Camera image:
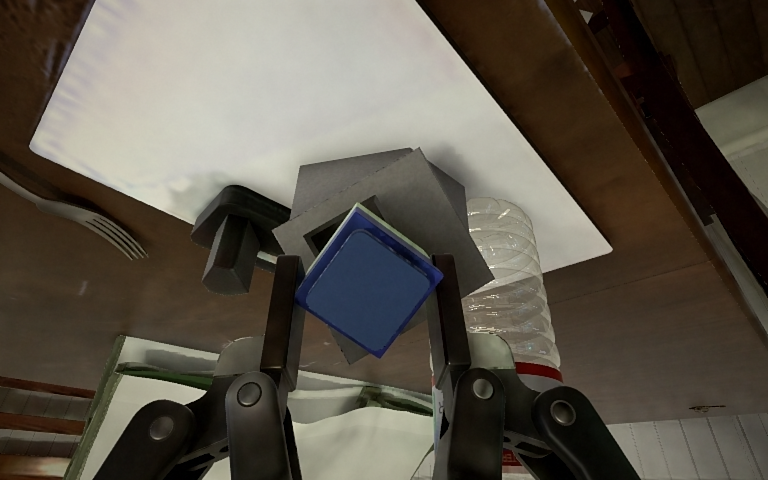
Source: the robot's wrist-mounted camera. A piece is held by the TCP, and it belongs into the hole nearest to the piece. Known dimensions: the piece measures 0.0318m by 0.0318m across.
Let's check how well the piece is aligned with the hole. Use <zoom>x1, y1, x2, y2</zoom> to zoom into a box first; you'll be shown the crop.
<zoom>240, 130, 510, 400</zoom>
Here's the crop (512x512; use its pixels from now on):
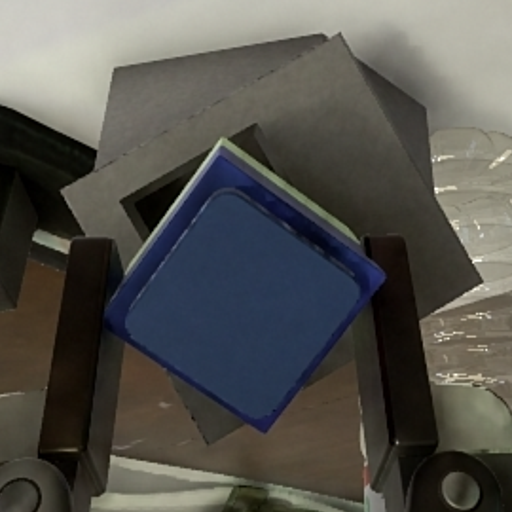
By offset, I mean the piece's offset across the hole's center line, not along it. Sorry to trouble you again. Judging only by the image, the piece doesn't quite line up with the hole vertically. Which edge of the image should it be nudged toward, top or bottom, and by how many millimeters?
Top, 3.3 mm
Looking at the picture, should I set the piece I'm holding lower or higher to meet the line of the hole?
higher
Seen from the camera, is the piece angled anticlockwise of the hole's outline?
Yes
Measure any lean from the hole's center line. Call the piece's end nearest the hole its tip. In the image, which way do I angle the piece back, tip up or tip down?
Tip down
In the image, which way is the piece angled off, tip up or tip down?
Tip up
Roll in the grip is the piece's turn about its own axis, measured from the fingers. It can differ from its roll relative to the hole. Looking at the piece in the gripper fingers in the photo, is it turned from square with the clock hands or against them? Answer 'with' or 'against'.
with
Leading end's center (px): (240, 245)
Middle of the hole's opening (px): (227, 229)
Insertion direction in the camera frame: [-0.05, 0.02, 1.00]
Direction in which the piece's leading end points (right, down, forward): [-0.05, -0.17, 0.98]
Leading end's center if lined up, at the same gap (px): (227, 229)
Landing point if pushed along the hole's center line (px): (239, 245)
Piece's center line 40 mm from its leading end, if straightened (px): (242, 253)
